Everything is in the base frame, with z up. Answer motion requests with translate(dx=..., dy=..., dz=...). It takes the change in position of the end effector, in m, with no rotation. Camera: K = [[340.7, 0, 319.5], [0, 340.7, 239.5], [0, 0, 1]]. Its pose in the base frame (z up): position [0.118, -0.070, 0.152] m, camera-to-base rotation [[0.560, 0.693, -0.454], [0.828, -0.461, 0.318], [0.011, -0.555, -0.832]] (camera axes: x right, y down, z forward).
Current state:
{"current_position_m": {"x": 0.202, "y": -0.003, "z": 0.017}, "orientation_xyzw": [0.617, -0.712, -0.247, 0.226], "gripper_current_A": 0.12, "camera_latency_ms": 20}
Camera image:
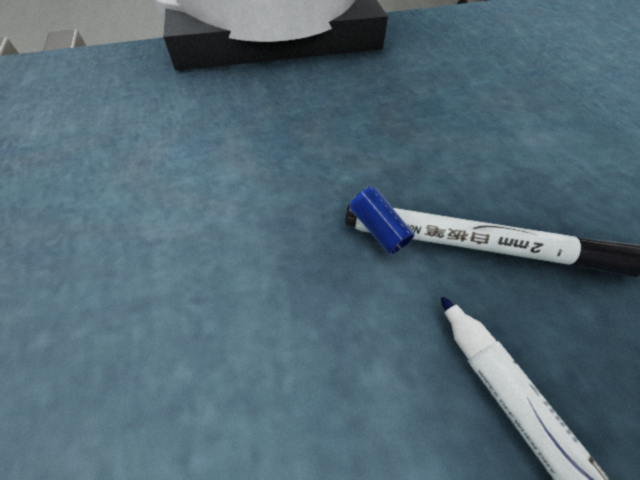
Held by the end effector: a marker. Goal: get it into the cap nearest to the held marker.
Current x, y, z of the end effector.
{"x": 0.202, "y": -0.003, "z": 0.017}
